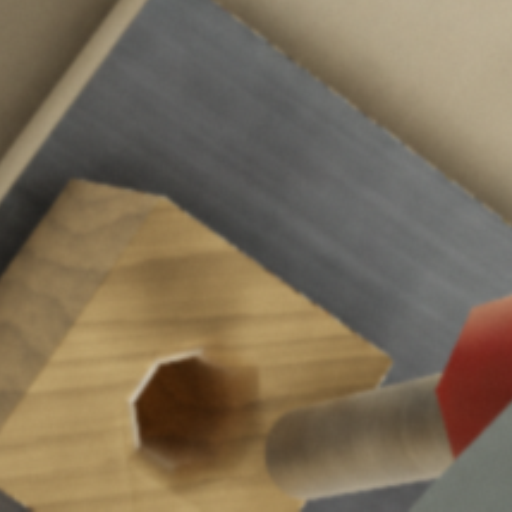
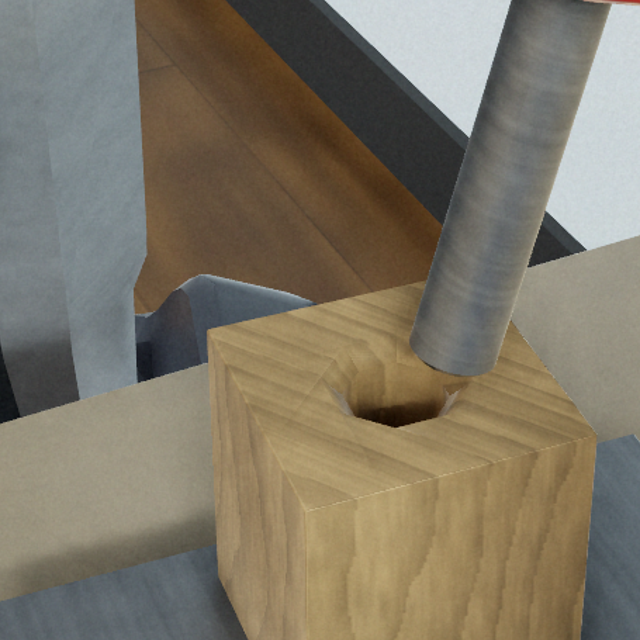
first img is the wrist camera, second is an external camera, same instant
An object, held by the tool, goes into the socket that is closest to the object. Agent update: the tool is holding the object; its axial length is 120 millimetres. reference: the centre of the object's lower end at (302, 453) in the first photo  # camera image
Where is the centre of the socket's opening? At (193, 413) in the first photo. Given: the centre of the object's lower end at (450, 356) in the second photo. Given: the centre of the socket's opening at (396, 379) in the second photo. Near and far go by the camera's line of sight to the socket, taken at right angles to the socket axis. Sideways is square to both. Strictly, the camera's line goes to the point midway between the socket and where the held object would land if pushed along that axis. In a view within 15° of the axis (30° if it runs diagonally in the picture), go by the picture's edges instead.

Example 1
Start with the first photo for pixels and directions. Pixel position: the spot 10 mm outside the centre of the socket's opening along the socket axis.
(226, 429)
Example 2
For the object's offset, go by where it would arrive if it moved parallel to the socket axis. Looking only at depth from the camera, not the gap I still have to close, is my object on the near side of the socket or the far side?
It's on the far side.
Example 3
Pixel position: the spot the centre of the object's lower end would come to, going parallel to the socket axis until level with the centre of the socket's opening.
(273, 439)
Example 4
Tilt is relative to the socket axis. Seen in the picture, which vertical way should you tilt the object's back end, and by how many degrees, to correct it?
Down, 16°
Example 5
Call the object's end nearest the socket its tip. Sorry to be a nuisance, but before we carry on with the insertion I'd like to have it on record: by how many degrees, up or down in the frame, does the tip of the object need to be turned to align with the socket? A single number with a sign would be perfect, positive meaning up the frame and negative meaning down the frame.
+16°
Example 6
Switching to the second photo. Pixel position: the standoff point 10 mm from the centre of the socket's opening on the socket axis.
(397, 297)
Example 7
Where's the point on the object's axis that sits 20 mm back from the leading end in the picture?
(509, 169)
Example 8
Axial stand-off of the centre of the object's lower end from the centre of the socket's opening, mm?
8.3 mm
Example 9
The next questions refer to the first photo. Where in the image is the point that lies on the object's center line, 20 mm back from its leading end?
(408, 431)
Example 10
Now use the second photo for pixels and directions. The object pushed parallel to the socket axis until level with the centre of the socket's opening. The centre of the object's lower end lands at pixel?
(448, 424)
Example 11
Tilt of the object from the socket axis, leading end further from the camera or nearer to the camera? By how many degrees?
8° nearer
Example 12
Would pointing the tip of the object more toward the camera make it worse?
Yes
